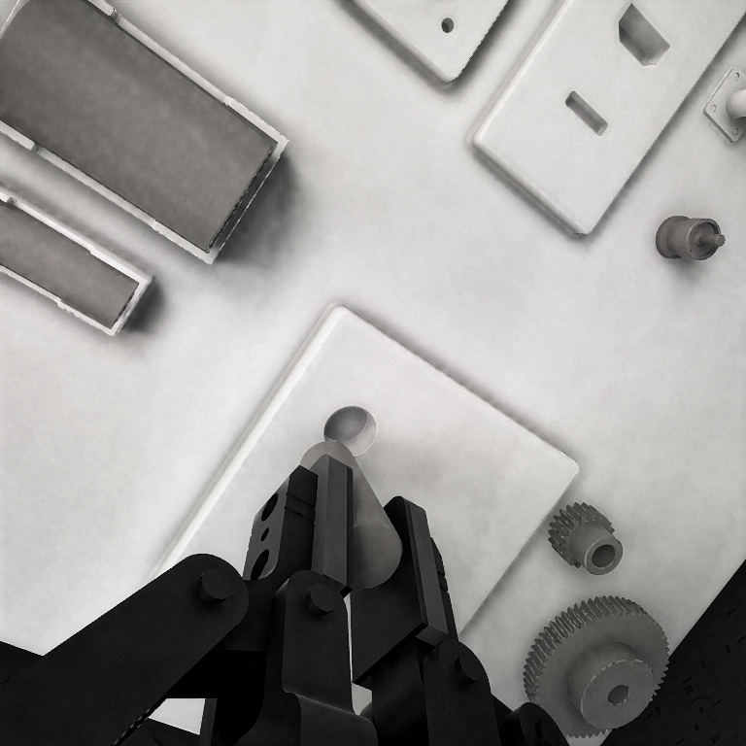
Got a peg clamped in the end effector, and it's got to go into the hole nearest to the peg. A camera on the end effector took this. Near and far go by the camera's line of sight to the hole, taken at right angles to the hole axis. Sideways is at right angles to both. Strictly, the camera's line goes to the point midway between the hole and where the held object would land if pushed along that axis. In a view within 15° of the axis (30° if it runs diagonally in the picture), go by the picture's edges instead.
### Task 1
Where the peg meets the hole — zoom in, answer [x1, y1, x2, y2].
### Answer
[180, 350, 440, 610]
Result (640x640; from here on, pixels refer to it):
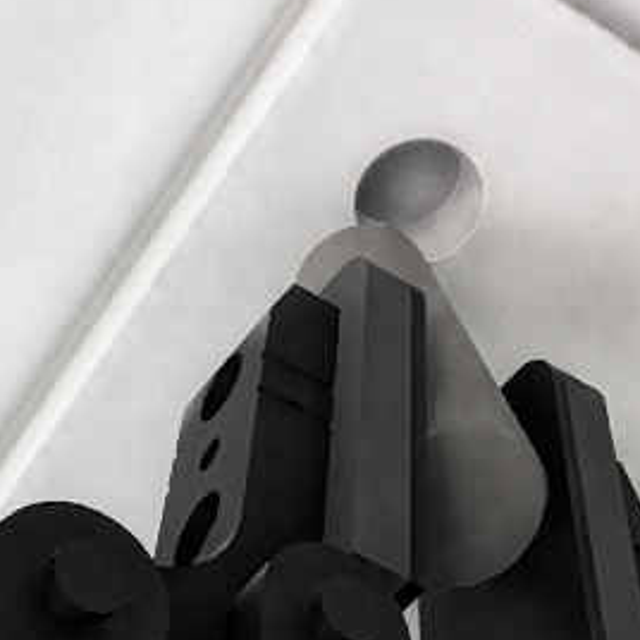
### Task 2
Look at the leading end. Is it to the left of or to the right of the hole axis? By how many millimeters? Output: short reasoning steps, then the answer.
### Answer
Leading end at x=362, y=288, hole at x=420, y=202
Gap along the axis ≈ 17.1 mm
Pushed straight in, it lands at x=341, y=233
Its miss has a component of 84.8 px to the left
Scale that way ≈ 7.85 px/mm
Offset = 84.8 / 7.85 = 10.8 mm
So: 10.8 mm left
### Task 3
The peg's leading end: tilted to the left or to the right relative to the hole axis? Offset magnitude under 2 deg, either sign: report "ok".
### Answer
ok
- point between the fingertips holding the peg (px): x=421, y=433
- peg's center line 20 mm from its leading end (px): x=394, y=362
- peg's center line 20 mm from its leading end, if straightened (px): x=392, y=367
